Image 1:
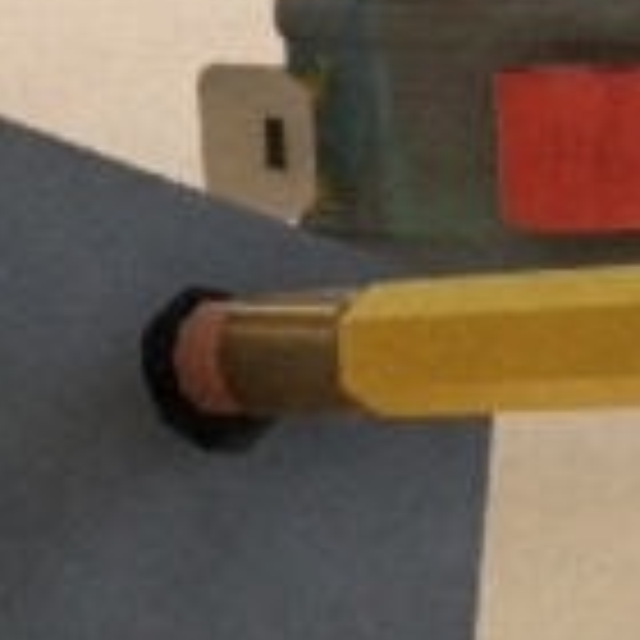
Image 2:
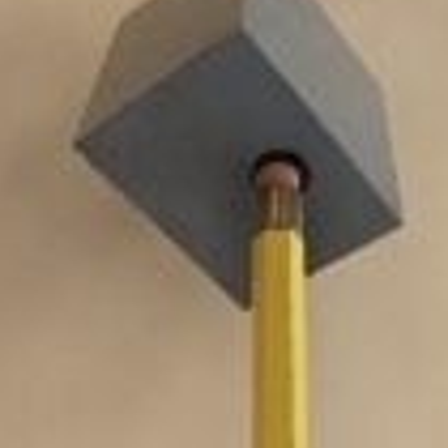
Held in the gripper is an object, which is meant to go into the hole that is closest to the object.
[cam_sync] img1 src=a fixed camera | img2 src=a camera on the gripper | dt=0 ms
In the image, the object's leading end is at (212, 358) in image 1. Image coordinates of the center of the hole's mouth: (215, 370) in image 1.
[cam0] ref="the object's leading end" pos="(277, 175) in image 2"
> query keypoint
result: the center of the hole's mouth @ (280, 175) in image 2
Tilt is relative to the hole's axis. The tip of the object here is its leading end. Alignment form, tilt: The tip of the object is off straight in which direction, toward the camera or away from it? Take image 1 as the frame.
The tip is off straight by 5° toward the camera.
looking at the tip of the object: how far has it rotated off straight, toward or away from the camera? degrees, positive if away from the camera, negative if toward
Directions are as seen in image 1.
-5°
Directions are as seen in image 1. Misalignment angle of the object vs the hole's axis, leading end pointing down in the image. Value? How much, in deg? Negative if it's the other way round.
-17
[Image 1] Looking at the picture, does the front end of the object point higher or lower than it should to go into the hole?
higher
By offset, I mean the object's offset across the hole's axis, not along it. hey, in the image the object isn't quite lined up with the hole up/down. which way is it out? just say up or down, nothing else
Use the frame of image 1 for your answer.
up
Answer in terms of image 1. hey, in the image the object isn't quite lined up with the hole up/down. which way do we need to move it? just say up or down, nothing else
down
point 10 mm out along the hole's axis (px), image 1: (304, 325)
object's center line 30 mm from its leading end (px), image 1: (588, 339)
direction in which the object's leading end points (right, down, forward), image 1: [-0.75, 0.11, 0.65]
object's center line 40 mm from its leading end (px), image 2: (279, 387)
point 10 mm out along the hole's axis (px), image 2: (279, 209)
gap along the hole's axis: 1.1 mm
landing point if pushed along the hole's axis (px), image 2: (277, 171)
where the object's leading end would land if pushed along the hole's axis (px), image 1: (203, 363)
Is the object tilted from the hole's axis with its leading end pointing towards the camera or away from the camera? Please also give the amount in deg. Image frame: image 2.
towards, 17 deg
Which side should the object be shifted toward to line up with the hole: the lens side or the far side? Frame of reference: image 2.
the far side
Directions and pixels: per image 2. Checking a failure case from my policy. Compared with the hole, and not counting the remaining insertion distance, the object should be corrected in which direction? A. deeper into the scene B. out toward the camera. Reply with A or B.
A
